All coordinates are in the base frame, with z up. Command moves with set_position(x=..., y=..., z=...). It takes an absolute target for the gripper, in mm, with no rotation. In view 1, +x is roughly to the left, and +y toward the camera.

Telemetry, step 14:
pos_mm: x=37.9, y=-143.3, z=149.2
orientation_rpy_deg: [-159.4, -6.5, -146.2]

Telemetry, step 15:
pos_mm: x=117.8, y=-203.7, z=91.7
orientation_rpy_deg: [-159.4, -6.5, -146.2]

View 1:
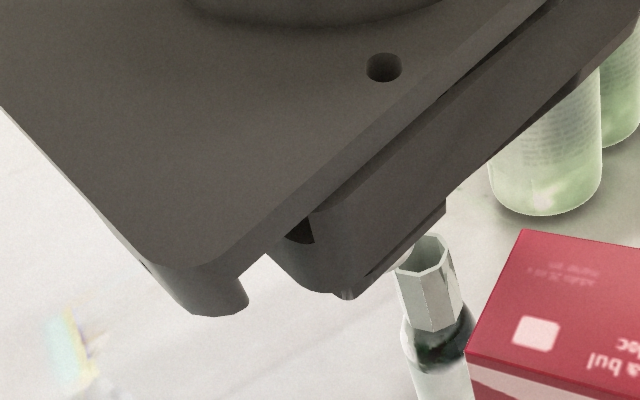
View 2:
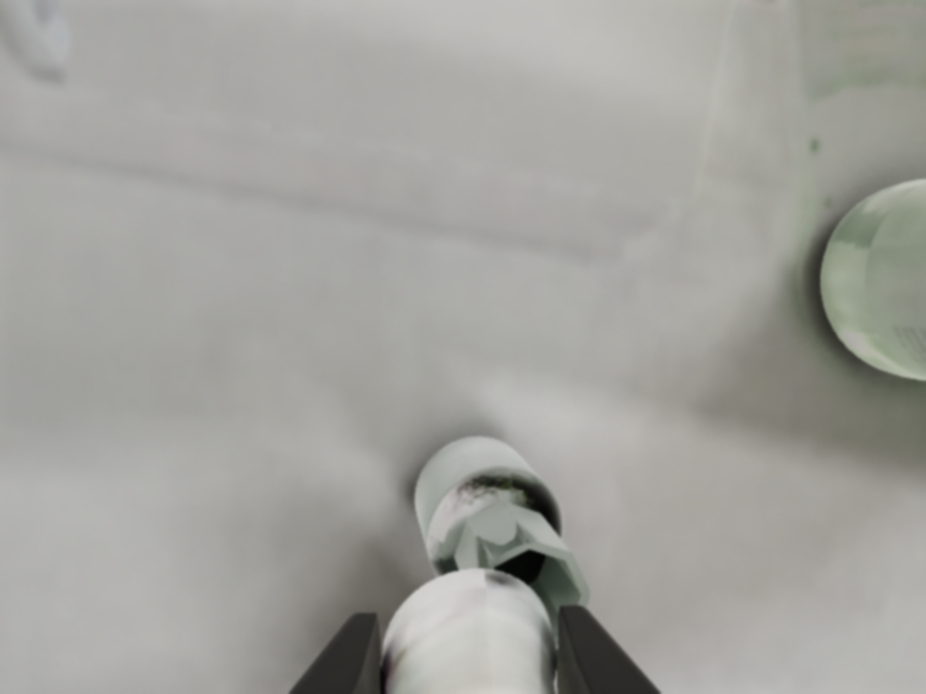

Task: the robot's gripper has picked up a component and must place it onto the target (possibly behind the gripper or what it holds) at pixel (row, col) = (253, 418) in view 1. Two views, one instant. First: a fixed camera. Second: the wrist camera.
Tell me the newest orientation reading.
[-159.4, -6.5, -146.2]
